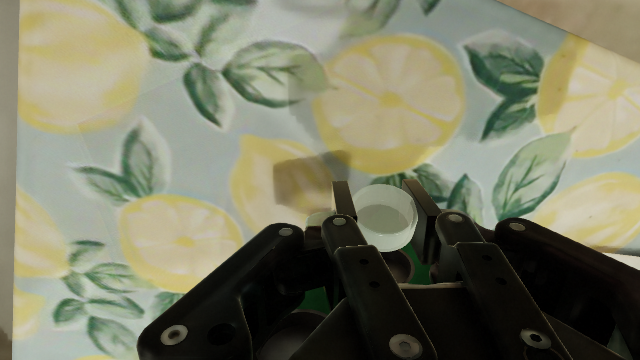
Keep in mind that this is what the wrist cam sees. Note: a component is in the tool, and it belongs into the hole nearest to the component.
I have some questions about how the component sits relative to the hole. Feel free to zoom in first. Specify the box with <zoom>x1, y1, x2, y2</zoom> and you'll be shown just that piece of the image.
<zoom>280, 180, 440, 340</zoom>
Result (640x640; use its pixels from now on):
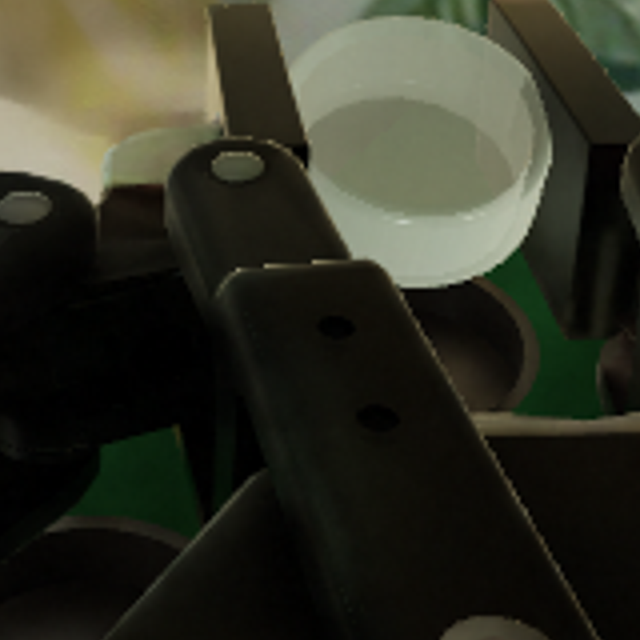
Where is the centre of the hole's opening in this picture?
(387, 336)
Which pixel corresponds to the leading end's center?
(402, 182)
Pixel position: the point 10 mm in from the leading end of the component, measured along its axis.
(413, 121)
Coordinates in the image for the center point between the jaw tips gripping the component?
(374, 78)
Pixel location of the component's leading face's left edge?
(272, 165)
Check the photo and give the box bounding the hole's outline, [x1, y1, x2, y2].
[254, 256, 524, 431]
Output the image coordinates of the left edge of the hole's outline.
(255, 323)
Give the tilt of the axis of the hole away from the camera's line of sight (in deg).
51
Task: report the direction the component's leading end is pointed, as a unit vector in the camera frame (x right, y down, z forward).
[0.00, 0.71, 0.70]
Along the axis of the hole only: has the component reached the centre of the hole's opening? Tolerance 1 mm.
No
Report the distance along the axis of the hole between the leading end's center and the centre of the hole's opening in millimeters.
23.3 mm
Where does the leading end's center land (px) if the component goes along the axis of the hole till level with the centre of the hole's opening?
(391, 354)
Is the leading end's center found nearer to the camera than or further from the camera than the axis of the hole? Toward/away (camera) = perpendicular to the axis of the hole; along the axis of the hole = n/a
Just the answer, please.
Nearer
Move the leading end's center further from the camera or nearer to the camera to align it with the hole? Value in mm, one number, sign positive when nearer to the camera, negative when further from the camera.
-3.0
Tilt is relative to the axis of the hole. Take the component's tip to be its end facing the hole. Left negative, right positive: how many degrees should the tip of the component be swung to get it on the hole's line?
4°
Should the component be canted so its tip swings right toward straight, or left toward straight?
Right
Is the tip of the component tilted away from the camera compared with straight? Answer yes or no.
yes
